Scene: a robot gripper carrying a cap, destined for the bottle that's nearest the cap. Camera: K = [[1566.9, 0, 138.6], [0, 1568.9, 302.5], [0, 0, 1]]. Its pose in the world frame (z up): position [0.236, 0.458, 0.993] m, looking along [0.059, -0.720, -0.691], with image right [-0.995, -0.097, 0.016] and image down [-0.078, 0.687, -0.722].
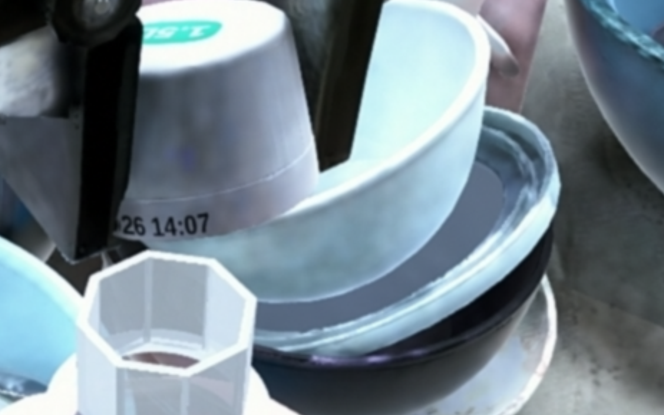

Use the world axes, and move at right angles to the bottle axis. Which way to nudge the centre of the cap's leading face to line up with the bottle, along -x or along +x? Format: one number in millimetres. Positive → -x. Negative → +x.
-3.5
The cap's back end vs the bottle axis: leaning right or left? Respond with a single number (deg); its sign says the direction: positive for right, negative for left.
-11
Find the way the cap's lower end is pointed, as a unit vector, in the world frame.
[-0.21, 0.28, -0.94]
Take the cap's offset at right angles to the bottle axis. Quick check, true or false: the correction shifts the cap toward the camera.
True
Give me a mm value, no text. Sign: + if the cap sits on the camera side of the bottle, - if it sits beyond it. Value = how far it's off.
-2.3
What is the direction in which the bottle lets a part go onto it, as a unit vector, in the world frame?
[0.00, 0.00, -1.00]
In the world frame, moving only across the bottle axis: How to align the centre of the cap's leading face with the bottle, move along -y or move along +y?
+y
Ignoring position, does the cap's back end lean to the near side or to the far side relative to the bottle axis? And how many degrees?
Far side, 17°
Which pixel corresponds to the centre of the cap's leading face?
[199, 191]
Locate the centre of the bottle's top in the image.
[166, 310]
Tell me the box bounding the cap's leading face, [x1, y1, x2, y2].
[81, 146, 319, 243]
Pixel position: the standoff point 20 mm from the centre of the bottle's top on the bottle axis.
[171, 199]
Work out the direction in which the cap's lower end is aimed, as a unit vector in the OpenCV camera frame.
[0.16, 0.89, 0.44]
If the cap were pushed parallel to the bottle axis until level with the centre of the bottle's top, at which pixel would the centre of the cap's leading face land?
[193, 300]
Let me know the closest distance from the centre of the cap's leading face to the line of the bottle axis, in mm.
4.2 mm
